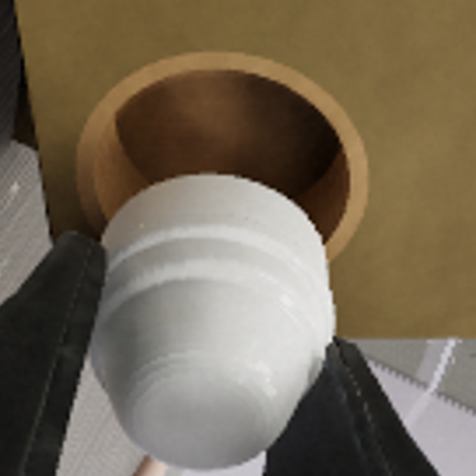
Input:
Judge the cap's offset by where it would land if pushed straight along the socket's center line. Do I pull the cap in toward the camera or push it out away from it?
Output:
Pull it in toward the camera, 14.1 mm.
